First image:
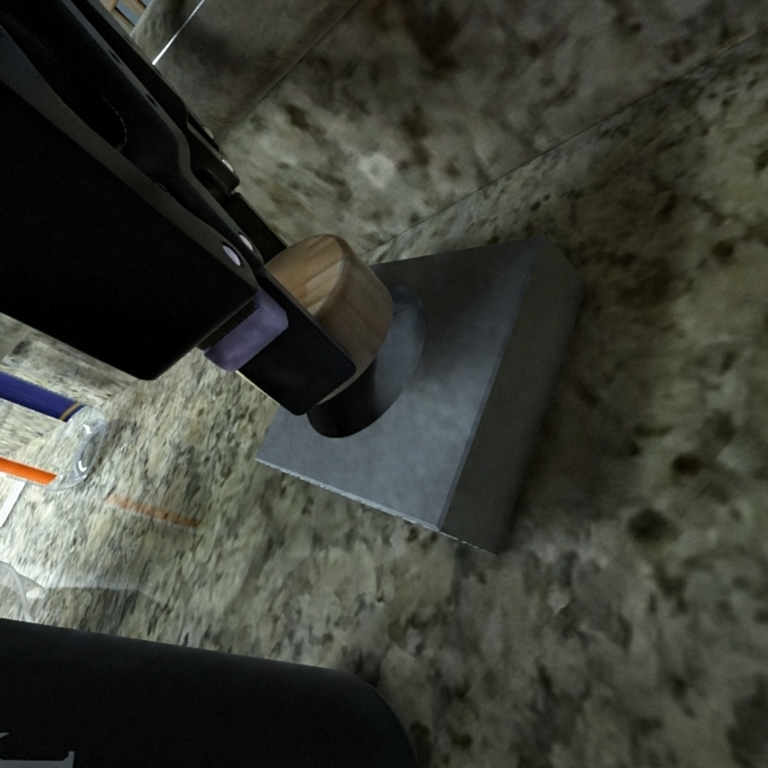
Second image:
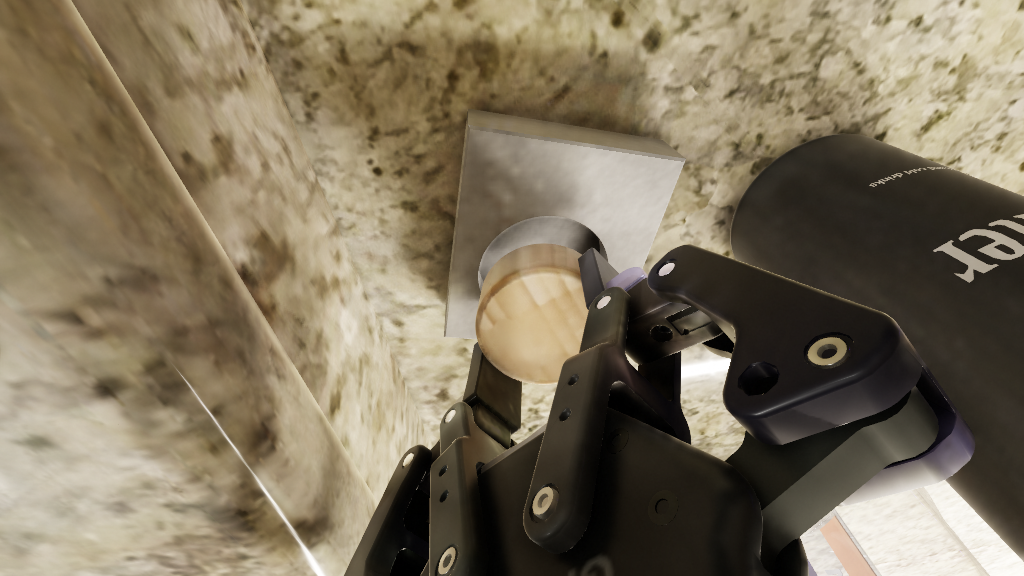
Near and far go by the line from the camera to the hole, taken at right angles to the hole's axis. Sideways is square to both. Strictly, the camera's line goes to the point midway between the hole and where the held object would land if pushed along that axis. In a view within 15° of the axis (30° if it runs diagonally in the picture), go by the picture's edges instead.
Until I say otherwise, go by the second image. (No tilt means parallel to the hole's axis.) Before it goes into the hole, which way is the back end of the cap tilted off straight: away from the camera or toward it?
The back end is tilted 8° toward the camera.
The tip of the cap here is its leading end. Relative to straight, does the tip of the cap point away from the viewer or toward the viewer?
away
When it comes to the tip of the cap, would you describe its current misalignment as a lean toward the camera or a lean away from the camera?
Away
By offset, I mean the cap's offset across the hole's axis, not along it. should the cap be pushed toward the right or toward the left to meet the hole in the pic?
toward the right
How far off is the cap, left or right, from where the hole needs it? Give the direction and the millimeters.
2.8 mm left
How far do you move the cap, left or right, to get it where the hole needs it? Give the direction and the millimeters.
2.8 mm right
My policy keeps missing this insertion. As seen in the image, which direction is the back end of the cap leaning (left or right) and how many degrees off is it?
Left, 5 degrees
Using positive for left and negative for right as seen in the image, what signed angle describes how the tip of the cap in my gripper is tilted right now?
-5°
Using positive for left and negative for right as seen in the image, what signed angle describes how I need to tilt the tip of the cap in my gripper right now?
5°
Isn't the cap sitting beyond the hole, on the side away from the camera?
Yes
